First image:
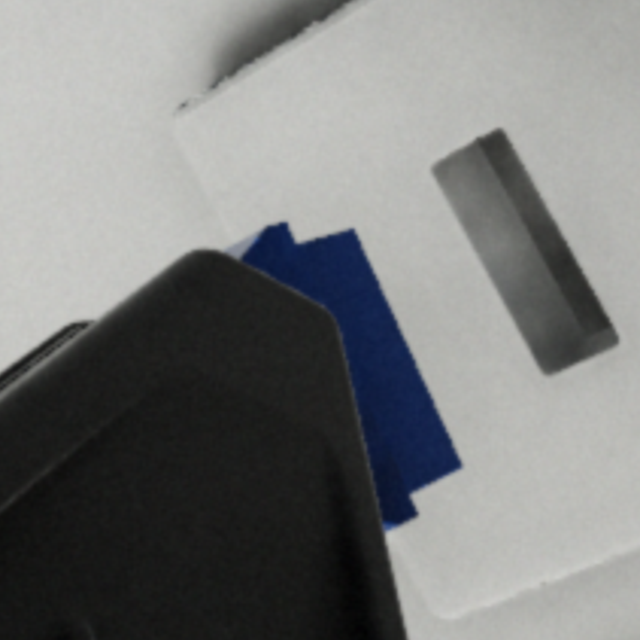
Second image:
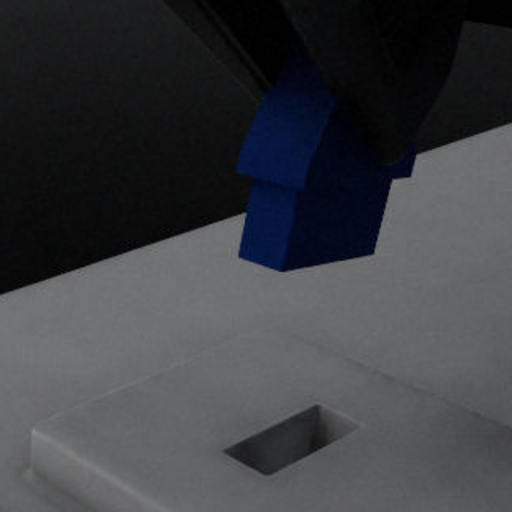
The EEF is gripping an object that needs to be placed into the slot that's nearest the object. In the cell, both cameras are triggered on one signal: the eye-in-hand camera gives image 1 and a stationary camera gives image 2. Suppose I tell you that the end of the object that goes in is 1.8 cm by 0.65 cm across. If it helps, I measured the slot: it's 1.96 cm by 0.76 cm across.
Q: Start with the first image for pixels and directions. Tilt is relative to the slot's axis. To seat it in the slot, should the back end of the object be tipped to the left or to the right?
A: right
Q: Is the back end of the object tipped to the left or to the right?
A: left
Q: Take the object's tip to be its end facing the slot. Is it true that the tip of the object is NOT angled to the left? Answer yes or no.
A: yes
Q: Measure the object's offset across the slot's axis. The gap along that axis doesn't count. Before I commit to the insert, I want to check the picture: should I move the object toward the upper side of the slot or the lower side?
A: Move it toward the upper side in the picture.
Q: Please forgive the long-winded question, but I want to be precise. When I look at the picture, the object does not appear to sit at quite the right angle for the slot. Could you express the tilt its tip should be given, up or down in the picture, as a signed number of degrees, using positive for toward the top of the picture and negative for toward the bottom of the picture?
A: +6°
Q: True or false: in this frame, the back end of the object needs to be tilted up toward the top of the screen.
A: False
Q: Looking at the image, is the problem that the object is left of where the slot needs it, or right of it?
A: It's left of it.
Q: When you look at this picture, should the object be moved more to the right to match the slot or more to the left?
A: right
